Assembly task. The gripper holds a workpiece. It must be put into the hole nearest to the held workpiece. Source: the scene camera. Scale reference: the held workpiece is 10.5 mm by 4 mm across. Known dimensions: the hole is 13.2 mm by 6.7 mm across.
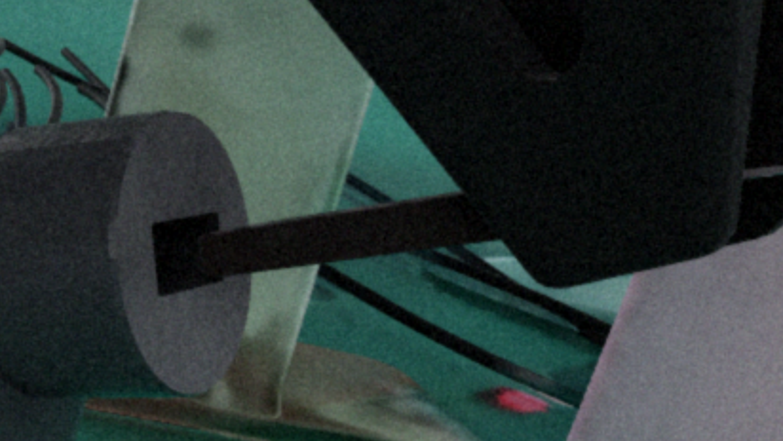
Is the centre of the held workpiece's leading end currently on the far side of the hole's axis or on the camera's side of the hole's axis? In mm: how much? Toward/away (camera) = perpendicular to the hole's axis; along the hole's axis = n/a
0.5 mm to the far side
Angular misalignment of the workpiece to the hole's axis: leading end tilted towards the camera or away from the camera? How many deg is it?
11 degrees away
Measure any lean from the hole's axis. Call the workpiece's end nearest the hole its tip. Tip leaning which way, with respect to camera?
Away from the camera.
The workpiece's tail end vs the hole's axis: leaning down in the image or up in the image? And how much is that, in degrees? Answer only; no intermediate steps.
4 degrees up
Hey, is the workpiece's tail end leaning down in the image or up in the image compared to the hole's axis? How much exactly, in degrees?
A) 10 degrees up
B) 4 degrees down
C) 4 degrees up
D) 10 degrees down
C
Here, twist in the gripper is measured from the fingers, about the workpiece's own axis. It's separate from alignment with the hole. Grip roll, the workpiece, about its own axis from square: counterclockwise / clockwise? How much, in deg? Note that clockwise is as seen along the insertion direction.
0 degrees
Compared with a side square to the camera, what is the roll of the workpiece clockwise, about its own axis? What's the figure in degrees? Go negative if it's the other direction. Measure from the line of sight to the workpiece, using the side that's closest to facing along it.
-3
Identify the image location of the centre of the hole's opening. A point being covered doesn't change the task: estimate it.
(189, 253)
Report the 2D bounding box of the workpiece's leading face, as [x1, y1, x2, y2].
[189, 223, 264, 280]
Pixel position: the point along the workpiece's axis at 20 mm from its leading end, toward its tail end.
(415, 223)
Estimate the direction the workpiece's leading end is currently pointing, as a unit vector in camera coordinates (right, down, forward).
[-0.73, 0.09, 0.68]
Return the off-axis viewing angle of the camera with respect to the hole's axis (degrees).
62
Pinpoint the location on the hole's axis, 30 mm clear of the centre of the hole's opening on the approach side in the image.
(505, 233)
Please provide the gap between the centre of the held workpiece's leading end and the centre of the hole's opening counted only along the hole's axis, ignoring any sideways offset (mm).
3.8
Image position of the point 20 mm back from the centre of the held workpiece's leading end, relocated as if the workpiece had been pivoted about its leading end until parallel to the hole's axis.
(435, 237)
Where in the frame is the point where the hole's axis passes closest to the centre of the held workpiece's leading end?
(225, 250)
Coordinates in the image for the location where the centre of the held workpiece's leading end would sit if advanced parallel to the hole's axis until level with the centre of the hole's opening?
(191, 253)
